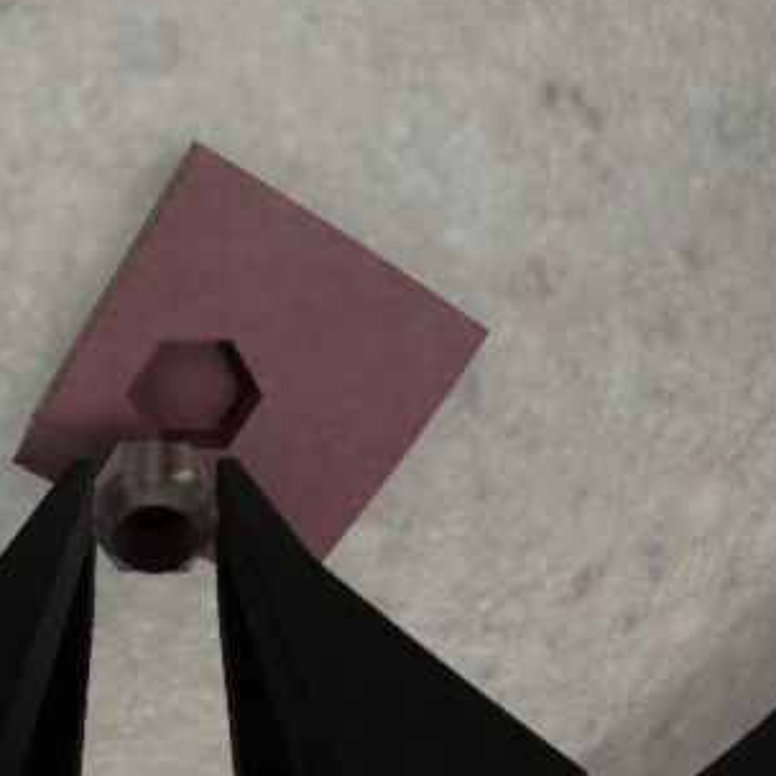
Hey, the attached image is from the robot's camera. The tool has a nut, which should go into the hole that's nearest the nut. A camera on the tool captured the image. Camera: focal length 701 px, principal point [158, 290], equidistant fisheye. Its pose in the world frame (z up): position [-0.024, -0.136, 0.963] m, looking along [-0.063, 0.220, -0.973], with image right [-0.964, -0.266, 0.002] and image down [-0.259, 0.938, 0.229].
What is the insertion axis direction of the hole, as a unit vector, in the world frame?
[0.00, 0.00, -1.00]
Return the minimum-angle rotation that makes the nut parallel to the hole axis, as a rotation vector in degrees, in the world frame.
[1, 1, 0]
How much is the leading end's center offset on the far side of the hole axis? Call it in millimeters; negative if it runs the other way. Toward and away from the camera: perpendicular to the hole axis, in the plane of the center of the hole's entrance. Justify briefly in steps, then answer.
Leading end at [154, 488], hole at [194, 395]
Gap along the axis ≈ 23.8 mm
Pushed straight in, it lands at [154, 430]
Its miss has a component of 32.5 px farther from the camera
Scale that way ≈ 4.62 px/mm
Offset = 32.5 / 4.62 = 7.0 mm
Answer: 7.0
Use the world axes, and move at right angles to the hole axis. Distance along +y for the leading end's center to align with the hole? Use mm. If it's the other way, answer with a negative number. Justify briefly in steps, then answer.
Move right ≈ 8.4 mm, along [-0.95, -0.33, 0.00]
Move farther from the camera ≈ -7.0 mm, along [-0.33, 0.95, 0.00]
y: 8.4 × -0.33 + -7.0 × 0.95 = -9.4 mm
Answer: -9.4
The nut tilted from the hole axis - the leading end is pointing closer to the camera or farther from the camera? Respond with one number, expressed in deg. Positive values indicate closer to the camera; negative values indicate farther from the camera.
1
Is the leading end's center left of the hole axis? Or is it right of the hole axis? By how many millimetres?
Left, 8.4 mm
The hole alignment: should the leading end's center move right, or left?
Right
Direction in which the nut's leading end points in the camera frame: [-0.01, -0.25, 0.97]
